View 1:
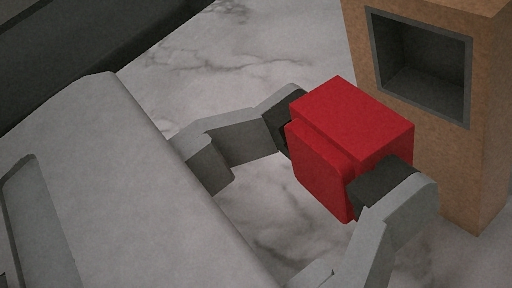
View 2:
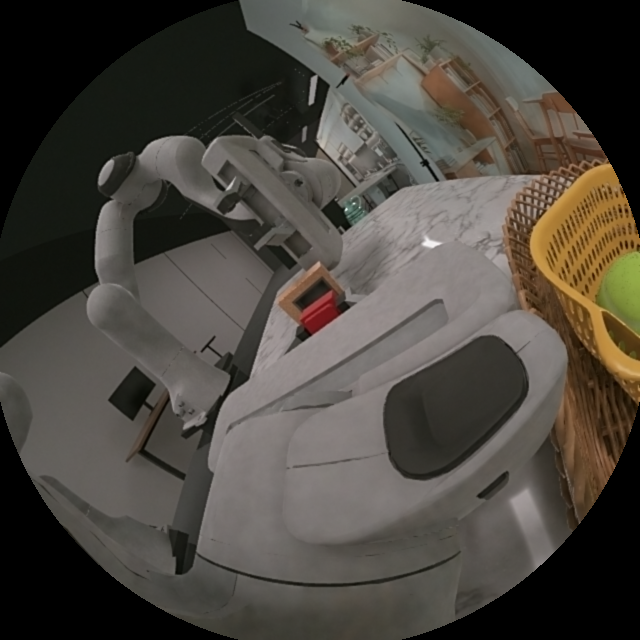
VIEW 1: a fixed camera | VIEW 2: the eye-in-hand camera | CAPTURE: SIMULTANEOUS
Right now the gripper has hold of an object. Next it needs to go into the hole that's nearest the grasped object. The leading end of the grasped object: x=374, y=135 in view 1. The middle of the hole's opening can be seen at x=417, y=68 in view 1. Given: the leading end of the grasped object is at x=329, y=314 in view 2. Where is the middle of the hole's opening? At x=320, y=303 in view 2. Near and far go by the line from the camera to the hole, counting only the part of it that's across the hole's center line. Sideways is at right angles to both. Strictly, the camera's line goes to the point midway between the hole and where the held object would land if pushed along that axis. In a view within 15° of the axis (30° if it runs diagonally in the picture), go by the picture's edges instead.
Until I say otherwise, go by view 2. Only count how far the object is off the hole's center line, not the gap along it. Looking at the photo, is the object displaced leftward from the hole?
No

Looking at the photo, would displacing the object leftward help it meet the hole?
Yes

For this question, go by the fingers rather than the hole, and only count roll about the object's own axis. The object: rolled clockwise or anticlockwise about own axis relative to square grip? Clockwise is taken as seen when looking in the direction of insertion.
clockwise

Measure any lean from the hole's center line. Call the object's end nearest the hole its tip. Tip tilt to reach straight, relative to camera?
2° toward the camera.

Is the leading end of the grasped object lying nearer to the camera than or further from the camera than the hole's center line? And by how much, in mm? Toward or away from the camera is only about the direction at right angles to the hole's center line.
0.9 mm nearer

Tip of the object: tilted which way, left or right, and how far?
9° to the right

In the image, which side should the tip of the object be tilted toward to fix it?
Left
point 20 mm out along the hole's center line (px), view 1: x=378, y=104
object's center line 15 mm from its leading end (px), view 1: x=337, y=160
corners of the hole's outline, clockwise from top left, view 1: x=370, y=12, x=465, y=41, x=463, y=123, x=381, y=87
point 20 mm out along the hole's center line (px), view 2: x=321, y=312
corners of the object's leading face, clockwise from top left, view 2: x=303, y=310, x=332, y=289, x=355, y=317, x=326, y=336
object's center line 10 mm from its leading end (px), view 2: x=328, y=319
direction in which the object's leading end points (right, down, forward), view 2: [0.10, -0.44, 0.89]
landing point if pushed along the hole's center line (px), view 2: x=326, y=301
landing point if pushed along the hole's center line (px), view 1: x=432, y=79
